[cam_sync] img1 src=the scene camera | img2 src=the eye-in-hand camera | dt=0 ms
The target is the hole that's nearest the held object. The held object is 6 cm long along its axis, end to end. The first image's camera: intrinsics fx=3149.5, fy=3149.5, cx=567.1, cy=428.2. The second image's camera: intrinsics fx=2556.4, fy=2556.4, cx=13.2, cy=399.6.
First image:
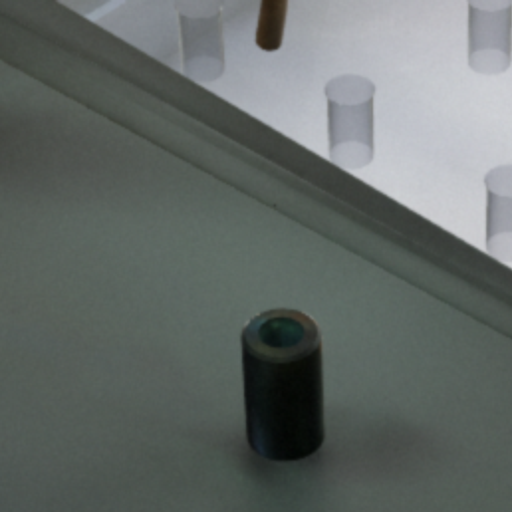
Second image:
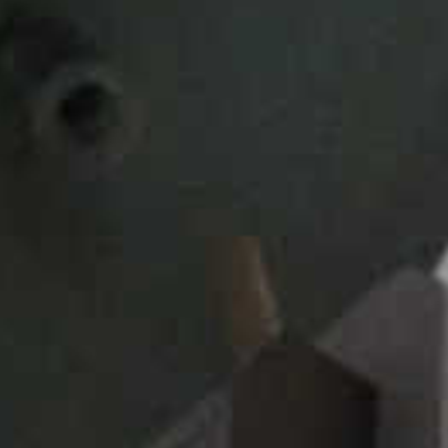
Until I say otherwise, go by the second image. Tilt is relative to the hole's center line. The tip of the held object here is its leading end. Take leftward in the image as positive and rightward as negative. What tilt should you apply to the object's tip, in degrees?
6.4°
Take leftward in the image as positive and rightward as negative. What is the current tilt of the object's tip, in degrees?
-6.4°
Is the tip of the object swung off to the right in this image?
Yes.
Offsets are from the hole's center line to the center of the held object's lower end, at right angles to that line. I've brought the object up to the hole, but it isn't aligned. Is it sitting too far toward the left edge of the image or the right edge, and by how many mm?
The right edge, 1.6 mm
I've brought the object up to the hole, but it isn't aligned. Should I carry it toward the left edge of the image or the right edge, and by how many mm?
The left edge, 1.6 mm
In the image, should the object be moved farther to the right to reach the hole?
No
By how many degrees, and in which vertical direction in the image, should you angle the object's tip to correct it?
11.0° down
